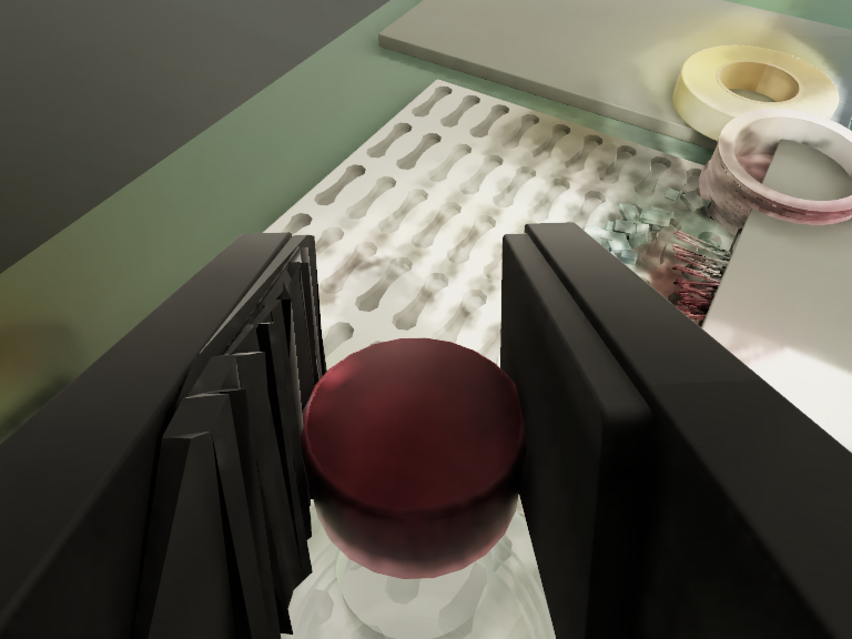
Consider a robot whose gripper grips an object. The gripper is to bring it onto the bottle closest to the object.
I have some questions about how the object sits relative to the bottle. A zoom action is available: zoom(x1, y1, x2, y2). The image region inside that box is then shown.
zoom(230, 269, 600, 639)
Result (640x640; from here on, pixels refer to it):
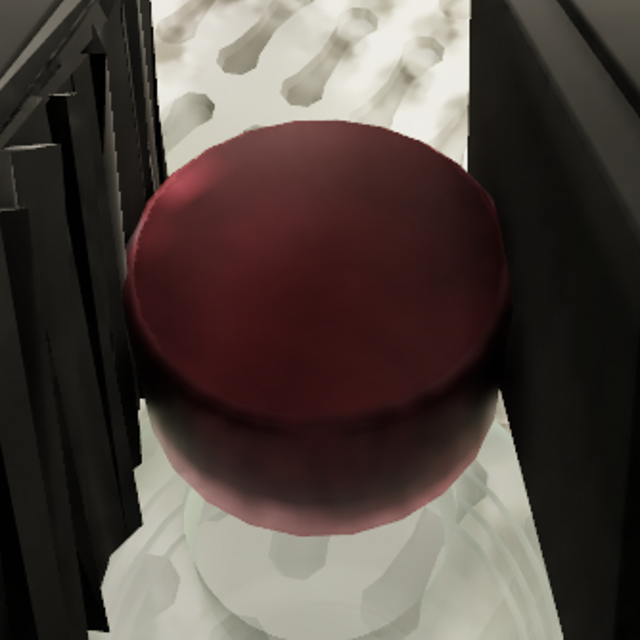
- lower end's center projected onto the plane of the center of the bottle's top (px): (324, 443)
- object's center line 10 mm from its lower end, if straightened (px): (321, 304)
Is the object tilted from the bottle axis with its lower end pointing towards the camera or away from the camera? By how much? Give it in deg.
7.4° towards
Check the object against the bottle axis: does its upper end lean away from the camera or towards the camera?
away
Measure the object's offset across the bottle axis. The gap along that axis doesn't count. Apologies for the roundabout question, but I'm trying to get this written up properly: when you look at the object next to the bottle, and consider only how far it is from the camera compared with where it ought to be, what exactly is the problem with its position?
It's too far from the camera
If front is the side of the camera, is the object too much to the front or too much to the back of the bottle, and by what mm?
Too much to the back, 3.9 mm.
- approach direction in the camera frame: [0.00, 0.63, 0.77]
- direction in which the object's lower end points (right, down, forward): [0.01, 0.73, 0.69]
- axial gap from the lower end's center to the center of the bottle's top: 14.0 mm
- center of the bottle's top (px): (319, 492)
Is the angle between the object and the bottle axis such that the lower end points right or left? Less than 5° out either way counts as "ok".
ok
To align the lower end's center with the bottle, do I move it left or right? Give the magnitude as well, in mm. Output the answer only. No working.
0.5 mm left
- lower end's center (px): (322, 370)
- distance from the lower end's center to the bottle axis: 4.0 mm
